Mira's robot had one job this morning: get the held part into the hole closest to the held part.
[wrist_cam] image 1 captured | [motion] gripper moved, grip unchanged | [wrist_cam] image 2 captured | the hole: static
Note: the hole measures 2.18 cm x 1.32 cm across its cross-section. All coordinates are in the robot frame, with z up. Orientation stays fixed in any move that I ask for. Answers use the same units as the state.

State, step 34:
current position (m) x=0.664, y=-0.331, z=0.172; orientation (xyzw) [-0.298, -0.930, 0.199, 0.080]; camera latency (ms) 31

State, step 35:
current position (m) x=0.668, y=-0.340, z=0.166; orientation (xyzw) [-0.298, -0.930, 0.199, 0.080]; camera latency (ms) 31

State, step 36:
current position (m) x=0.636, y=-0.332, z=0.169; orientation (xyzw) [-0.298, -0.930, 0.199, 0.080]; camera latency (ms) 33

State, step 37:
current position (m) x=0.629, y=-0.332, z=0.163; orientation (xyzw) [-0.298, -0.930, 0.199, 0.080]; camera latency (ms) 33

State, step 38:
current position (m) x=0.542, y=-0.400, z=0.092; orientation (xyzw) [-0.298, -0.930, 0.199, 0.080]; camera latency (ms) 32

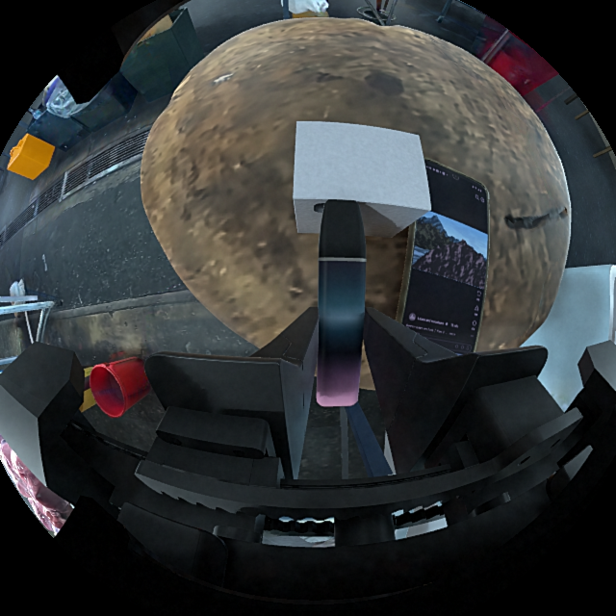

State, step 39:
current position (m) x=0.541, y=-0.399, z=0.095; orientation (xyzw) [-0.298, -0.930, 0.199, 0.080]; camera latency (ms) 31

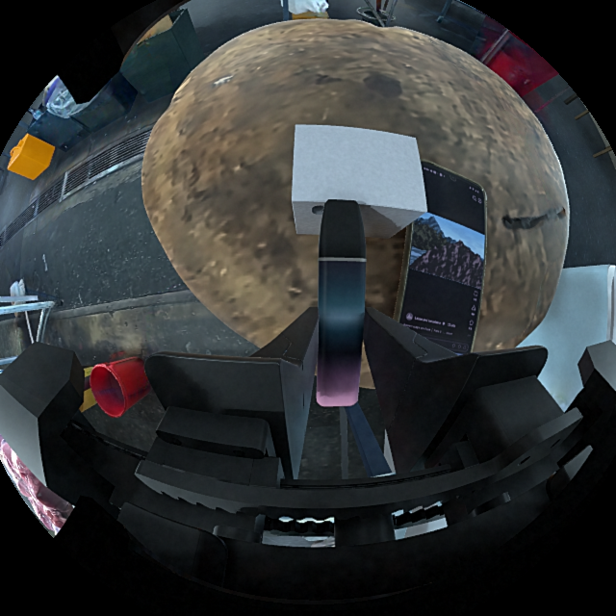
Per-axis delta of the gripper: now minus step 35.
x=-0.127, y=-0.059, z=-0.071

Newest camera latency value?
31 ms
